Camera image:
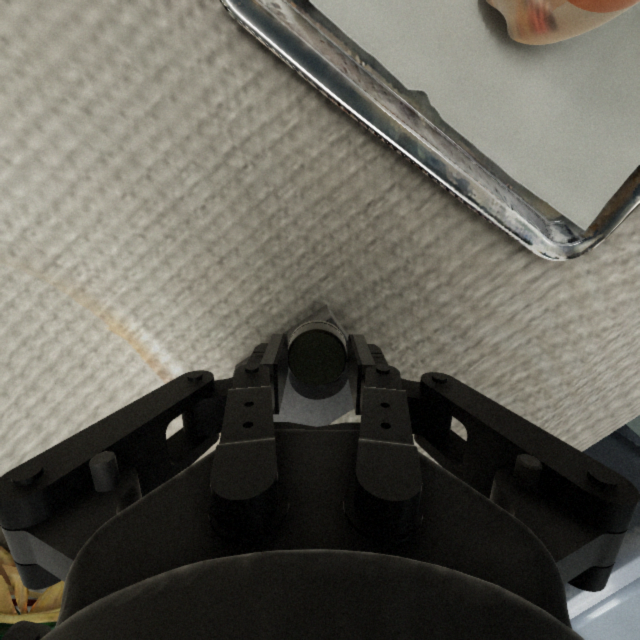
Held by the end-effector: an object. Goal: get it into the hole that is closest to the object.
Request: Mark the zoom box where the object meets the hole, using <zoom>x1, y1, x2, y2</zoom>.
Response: <zoom>210, 250, 400, 440</zoom>
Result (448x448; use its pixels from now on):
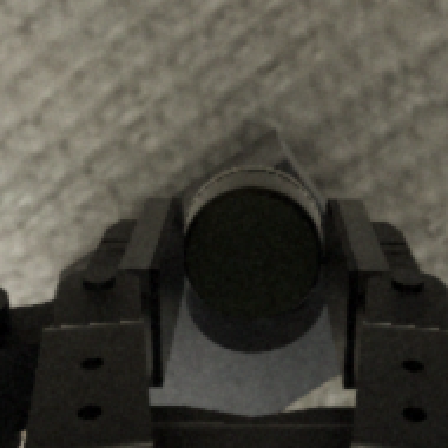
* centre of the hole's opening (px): (257, 291)
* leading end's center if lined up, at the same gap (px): (259, 302)
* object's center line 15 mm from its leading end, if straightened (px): (260, 259)
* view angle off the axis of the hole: 30°
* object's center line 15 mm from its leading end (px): (252, 252)
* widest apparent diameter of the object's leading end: 135 px
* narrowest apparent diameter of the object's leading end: 128 px
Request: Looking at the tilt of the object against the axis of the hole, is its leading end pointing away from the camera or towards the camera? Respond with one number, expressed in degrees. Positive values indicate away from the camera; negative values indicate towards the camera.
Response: 8
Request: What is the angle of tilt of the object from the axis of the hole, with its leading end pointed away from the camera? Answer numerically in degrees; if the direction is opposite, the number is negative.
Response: 8
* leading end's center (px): (253, 230)
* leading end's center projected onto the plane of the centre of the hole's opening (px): (251, 221)
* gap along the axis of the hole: 5.3 mm
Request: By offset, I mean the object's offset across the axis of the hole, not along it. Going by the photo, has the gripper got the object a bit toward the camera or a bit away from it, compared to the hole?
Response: A bit toward the camera, 19.0 mm.
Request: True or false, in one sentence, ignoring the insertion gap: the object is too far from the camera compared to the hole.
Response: False, it is not too far from the camera.
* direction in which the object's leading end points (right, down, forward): [0.00, -0.23, 0.97]
